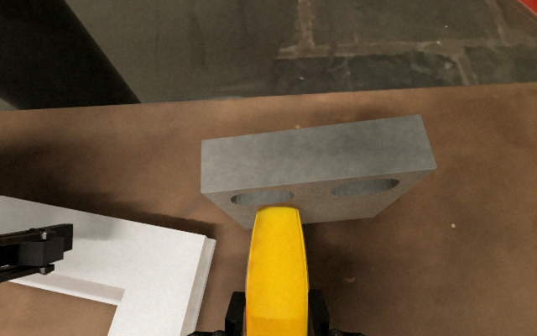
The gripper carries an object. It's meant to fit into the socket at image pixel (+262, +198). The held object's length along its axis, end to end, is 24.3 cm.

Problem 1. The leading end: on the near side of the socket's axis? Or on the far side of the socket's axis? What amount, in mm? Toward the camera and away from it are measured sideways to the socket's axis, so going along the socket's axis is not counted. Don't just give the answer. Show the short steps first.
Leading end at x=277, y=207, socket at x=262, y=198
Gap along the axis ≈ 1.0 mm
Pushed straight in, it lands at x=277, y=206
Its miss has a component of 8.8 px to the far side
Scale that way ≈ 0.45 px/mm
Offset = 8.8 / 0.45 = 19.6 mm
So: 19.6 mm to the far side
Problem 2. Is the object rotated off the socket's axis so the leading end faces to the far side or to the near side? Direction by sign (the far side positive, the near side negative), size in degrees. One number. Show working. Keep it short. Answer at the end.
If it were straight, the object would be seen about 77° from end-on
It's seen about 71° from end-on
Its rear end leans 77 - 71 = 6° to the near side, so its leading end points to the far side
So: 6
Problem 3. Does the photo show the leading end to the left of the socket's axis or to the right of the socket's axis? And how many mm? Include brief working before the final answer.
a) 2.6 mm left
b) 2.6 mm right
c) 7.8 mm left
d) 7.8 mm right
Leading end at x=277, y=207, socket at x=262, y=198
Gap along the axis ≈ 1.0 mm
Pushed straight in, it lands at x=277, y=206
Its miss has a component of 14.3 px right
Scale that way ≈ 1.83 px/mm
Offset = 14.3 / 1.83 = 7.8 mm
So: d
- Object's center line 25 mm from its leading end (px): x=277, y=252
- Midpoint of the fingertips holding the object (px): x=276, y=304
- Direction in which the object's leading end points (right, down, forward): [0.02, -0.89, 0.46]
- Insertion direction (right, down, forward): [-0.08, -0.93, 0.36]
